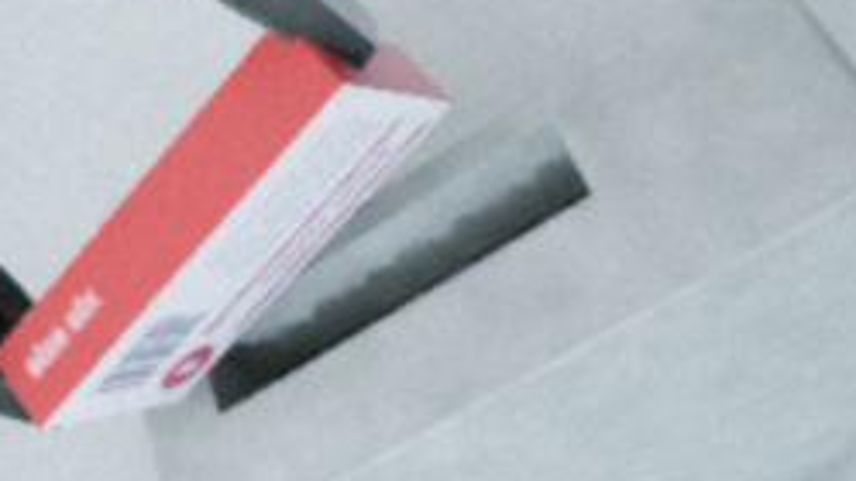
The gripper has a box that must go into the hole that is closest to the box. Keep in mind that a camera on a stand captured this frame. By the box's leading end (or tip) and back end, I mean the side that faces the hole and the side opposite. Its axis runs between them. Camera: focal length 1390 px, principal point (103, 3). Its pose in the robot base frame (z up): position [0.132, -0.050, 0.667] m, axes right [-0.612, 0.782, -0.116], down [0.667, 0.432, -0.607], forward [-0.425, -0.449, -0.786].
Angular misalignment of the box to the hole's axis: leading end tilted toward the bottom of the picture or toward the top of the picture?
Up

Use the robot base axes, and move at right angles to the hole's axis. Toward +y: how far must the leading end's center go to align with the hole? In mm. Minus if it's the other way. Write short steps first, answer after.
Move toward the bottom of the picture ≈ -1.7 mm, along [0.91, -0.01, -0.41]
Move further from the camera ≈ -13.8 mm, along [-0.17, -0.91, -0.37]
y: -1.7 × -0.01 + -13.8 × -0.91 = 12.6 mm
Final answer: 12.6

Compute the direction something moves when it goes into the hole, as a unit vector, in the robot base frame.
[-0.37, 0.41, -0.83]

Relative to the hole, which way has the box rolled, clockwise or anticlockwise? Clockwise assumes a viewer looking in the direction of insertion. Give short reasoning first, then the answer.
Across its leading end, its midline runs from (257, 197) to (310, 259)
Matched to the hole, that would run from (263, 191) to (304, 265)
So it's rolled about 13° anticlockwise
Final answer: Anticlockwise

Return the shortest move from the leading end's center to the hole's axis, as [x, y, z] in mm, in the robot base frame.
[0.8, 12.6, 5.9]

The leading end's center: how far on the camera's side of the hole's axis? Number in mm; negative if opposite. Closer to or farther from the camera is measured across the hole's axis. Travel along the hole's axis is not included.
-13.8

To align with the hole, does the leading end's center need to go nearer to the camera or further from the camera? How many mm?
Nearer, 13.8 mm

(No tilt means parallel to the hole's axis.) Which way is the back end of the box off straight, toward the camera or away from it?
Toward the camera, by 16°.

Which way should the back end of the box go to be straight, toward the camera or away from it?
Away from the camera, by 16°.
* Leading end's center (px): (283, 227)
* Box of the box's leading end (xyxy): [131, 41, 455, 402]
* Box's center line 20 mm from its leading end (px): (217, 229)
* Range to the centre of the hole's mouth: 21.5 cm
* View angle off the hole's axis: 36°
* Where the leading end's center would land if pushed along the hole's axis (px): (309, 243)
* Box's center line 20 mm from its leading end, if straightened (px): (205, 181)
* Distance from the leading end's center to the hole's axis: 14.0 mm
